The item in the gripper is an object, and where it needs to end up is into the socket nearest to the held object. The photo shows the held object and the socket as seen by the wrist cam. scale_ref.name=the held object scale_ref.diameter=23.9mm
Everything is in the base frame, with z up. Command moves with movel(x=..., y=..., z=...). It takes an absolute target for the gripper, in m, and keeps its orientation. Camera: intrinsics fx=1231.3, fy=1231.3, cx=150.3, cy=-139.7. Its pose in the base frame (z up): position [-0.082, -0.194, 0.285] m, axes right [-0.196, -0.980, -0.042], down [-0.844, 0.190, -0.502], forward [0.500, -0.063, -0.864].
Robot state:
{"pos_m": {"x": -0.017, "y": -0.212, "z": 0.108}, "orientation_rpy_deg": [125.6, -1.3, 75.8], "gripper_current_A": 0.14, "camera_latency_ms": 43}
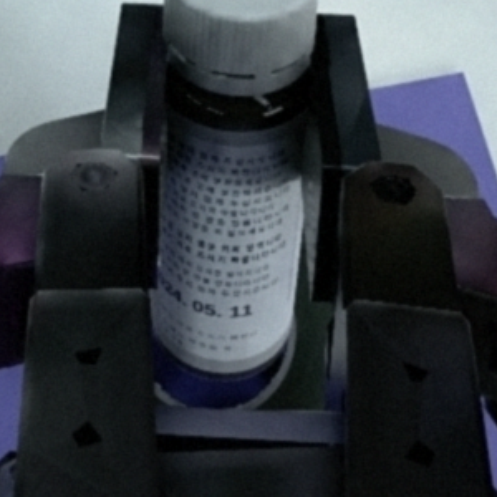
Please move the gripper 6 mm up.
movel(x=-0.017, y=-0.212, z=0.114)
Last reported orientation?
[125.6, -1.3, 75.8]
